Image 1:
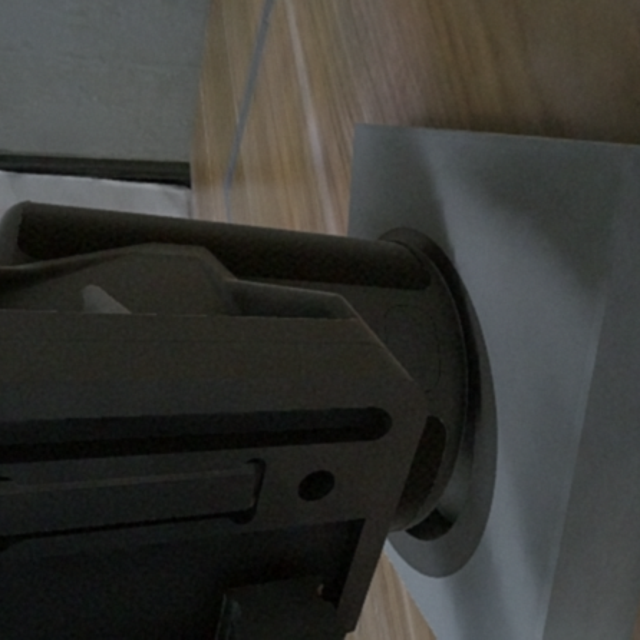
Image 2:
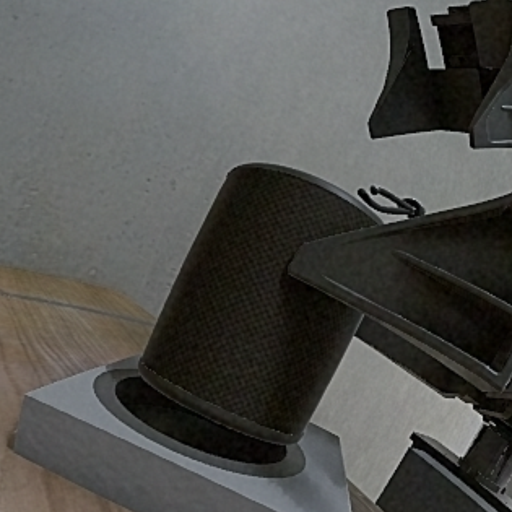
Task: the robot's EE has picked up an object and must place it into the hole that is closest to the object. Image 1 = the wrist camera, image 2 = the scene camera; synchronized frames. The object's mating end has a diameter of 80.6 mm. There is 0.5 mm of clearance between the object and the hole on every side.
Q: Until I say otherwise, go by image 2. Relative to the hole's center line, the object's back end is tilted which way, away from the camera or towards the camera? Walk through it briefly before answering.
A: If it were straight, the object would be seen about 74° from end-on
It's seen about 80° from end-on
Its back end leans 80 - 74 = 6° away from the camera, so its leading end points towards the camera
So: Away
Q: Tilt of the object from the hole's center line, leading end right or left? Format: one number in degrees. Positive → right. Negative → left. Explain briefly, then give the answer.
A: Leading end at (217, 405)
50 mm back along its center line: (265, 305)
If it were straight, that would be at (261, 303)
The difference has a component of 4.6 px right
At about 2.33 px/mm, that's 4.6 / 2.33 = 2.0 mm
Its back end leans asin(2.0 / 50) = 2° that way, so its leading end points left
So: -2
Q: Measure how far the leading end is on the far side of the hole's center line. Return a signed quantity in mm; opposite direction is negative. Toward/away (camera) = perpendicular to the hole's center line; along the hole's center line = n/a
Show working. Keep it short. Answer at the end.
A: Image 2: leading end at (217, 405), hole at (203, 414)
Image 1: leading end at (393, 381), hole at (401, 396)
Let g be the gap along the axis, d the offset away from image 2's camera, and s the offset to the right in image 2
s ≈ 4.2 mm
In image 2 it looks 6.4 mm out along the axis: 0.95 g + 0.31 d = 6.4
In image 1 it looks -4.3 mm across the axis (down is positive): -0.93 d + 0.36 s = -4.3
Solving: g = 4.7 mm, d = 6.2 mm
So: 6.2
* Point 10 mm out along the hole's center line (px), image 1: (370, 399)
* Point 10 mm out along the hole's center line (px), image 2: (211, 394)
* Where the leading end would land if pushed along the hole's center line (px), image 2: (213, 414)
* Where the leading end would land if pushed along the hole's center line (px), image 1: (408, 380)
